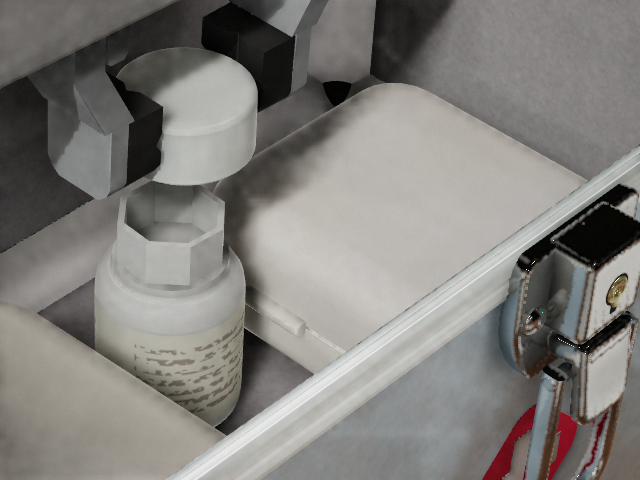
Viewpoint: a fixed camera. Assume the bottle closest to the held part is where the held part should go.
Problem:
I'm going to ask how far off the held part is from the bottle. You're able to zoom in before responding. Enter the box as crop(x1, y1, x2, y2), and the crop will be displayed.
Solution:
crop(20, 20, 320, 320)
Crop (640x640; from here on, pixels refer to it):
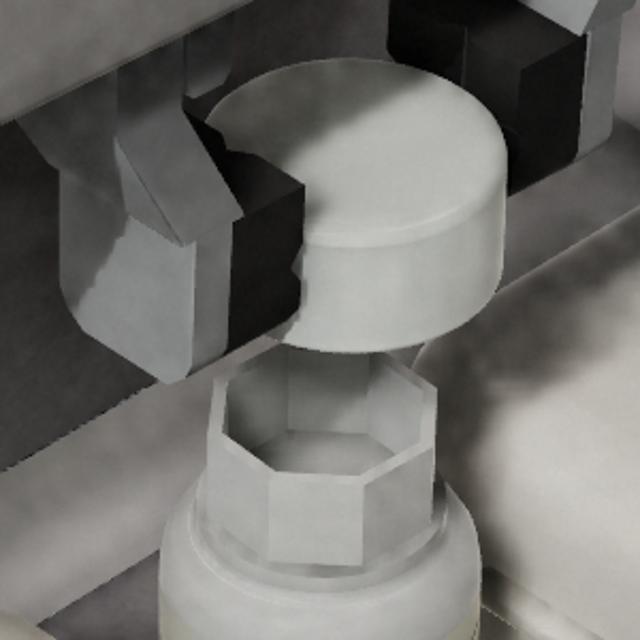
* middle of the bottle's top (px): x=323, y=411
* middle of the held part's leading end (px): x=350, y=261
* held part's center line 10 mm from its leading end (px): x=351, y=177
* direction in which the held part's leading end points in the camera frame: [-0.05, 0.77, 0.63]
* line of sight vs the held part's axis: 53°
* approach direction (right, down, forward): [-0.06, 0.77, 0.63]
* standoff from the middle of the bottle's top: 23 mm
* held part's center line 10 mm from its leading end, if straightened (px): x=352, y=177
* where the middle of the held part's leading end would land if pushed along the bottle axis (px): x=346, y=444
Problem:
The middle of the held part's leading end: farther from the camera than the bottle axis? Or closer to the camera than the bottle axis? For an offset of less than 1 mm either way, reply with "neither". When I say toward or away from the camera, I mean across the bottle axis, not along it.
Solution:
closer
